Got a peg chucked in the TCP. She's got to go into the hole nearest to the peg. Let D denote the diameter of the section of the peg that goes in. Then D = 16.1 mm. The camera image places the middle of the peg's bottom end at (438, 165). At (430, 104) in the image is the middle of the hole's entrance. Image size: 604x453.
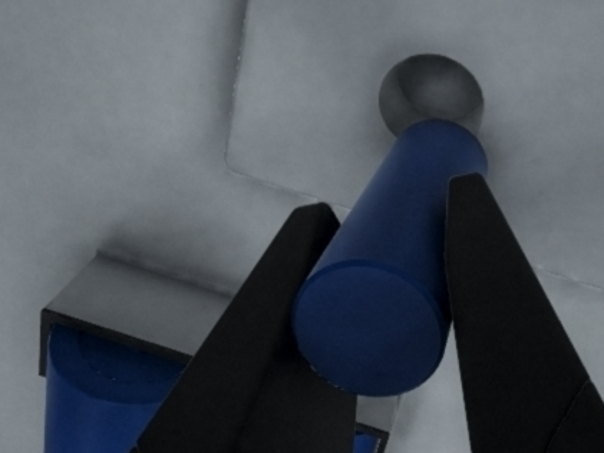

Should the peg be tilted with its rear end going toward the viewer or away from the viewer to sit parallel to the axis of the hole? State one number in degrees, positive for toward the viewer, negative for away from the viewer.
-7
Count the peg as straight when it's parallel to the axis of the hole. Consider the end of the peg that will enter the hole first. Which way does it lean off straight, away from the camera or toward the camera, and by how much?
Away from the camera, 7°
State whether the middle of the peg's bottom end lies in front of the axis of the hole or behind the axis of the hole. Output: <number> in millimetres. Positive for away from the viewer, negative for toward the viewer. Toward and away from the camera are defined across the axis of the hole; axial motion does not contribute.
8.3
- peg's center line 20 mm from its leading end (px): (417, 215)
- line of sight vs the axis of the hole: 25°
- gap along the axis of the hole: 2.8 mm
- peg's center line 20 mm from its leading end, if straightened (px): (415, 231)
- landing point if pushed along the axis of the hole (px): (441, 158)
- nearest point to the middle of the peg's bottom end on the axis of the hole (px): (427, 111)
